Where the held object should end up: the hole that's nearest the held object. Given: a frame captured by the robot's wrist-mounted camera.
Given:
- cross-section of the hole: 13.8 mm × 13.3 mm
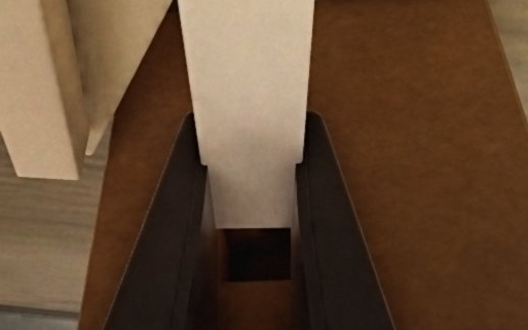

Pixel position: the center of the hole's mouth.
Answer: (259, 236)

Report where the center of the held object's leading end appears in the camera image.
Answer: (253, 193)

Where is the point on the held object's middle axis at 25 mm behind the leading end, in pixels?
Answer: (248, 44)

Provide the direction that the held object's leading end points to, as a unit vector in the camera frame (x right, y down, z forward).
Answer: [0.07, 0.61, 0.79]

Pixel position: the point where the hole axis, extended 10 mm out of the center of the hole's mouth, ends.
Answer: (251, 200)

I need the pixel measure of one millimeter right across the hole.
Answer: 7.1

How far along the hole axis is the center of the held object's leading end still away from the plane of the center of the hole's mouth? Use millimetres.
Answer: 14.6 mm

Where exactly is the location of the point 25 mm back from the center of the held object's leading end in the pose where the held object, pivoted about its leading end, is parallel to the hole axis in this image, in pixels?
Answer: (223, 48)

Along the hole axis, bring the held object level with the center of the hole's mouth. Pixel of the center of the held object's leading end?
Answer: (264, 248)

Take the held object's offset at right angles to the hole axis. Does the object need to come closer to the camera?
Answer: No.

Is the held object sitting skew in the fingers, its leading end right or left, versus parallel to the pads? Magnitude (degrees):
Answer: 0°

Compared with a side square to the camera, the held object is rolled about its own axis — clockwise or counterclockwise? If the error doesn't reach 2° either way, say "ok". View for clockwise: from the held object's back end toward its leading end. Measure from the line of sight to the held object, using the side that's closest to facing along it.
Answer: ok

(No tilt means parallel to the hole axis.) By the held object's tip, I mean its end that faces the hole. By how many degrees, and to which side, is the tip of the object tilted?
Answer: 5° to the left

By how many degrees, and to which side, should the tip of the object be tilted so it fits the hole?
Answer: 5° to the right
